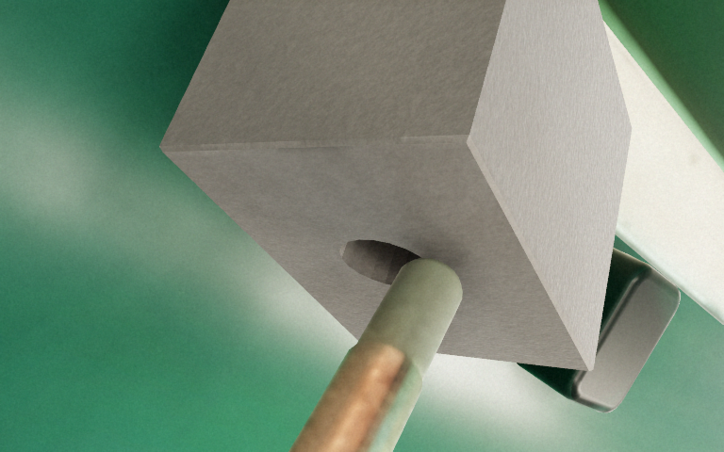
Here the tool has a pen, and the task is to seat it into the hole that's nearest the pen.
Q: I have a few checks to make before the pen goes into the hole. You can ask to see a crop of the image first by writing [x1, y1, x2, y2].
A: [220, 92, 580, 452]
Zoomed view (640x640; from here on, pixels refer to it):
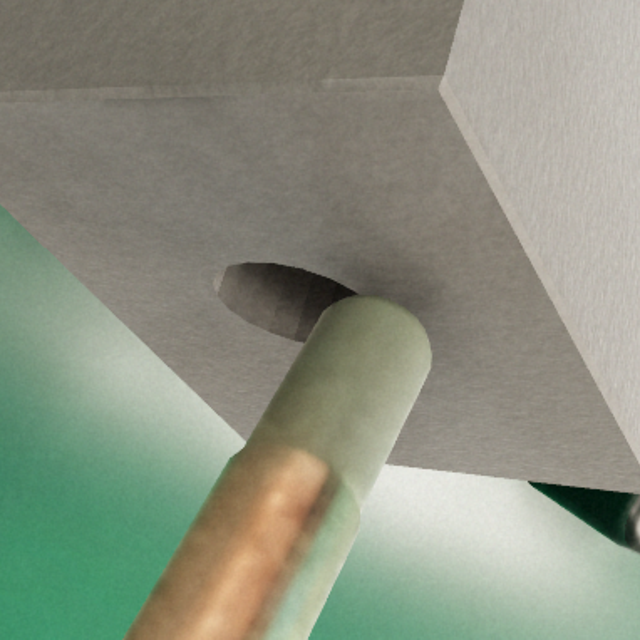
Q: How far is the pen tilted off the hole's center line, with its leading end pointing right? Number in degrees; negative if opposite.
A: 10.2
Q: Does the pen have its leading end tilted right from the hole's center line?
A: yes
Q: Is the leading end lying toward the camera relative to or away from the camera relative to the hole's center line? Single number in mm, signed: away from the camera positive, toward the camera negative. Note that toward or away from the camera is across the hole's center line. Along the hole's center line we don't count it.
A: -9.5
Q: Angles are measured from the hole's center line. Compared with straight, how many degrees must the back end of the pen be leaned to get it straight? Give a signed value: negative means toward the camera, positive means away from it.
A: +19.1°
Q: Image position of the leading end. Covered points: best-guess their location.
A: [379, 333]
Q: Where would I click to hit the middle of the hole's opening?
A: [297, 306]
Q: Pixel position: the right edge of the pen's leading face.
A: [435, 358]
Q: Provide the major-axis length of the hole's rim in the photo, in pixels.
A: 175 px
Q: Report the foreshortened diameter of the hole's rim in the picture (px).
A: 70 px
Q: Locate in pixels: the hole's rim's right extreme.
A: [382, 331]
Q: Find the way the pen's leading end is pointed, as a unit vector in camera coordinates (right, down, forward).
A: [0.41, -0.60, 0.68]
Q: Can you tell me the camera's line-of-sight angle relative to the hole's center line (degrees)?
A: 66.2 degrees
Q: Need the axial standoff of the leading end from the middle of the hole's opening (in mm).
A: 4.5 mm
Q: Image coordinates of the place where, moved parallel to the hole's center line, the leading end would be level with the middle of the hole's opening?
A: [392, 285]
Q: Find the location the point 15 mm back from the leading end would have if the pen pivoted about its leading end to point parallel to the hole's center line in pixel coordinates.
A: [332, 508]
